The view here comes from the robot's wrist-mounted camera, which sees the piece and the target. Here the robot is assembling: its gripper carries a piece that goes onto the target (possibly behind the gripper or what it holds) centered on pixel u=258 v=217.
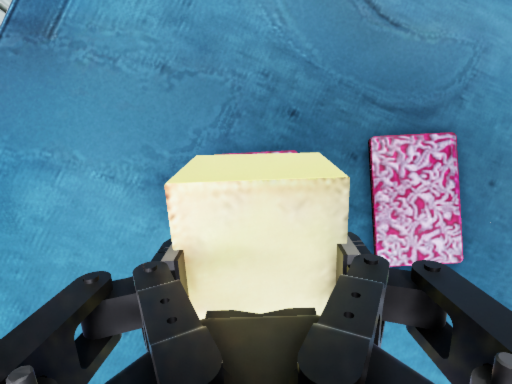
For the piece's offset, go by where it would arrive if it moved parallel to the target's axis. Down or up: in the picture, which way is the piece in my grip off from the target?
up

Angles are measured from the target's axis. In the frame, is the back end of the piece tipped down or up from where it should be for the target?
down

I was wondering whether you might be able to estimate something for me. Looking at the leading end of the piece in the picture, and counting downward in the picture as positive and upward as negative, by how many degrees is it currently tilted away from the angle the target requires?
-16.5°

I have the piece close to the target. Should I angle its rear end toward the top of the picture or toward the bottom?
Top
